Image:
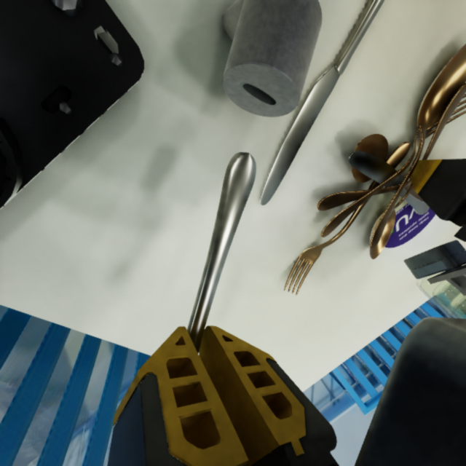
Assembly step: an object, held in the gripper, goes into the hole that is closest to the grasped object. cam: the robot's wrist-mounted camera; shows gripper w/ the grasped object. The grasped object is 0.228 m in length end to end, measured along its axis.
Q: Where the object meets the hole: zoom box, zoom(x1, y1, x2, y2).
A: zoom(140, 30, 370, 260)
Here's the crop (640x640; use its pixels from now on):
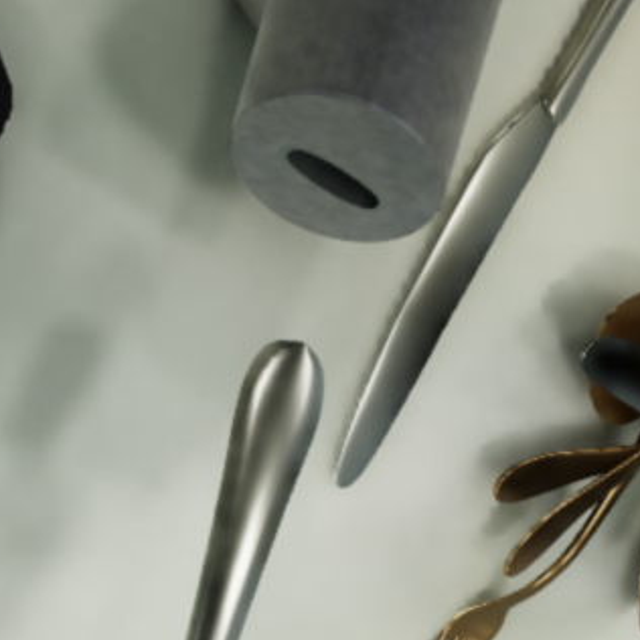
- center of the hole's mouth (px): [334, 180]
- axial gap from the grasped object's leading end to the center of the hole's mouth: 28.0 mm
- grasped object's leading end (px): [298, 343]
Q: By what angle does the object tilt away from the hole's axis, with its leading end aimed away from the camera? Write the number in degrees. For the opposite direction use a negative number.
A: 1
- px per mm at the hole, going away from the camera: 3.4
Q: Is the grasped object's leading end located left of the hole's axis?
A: no
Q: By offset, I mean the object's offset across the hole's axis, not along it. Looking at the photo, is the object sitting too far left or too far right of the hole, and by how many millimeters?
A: Too far right, 1.9 mm
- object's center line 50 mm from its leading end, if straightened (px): [225, 599]
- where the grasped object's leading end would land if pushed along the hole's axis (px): [340, 197]
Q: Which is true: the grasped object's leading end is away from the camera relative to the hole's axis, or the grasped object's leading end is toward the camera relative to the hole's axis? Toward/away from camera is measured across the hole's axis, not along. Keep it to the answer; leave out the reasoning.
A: away
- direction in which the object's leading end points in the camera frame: [0.27, -0.96, -0.02]
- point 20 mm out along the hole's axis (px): [302, 290]
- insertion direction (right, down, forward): [0.28, -0.96, -0.04]
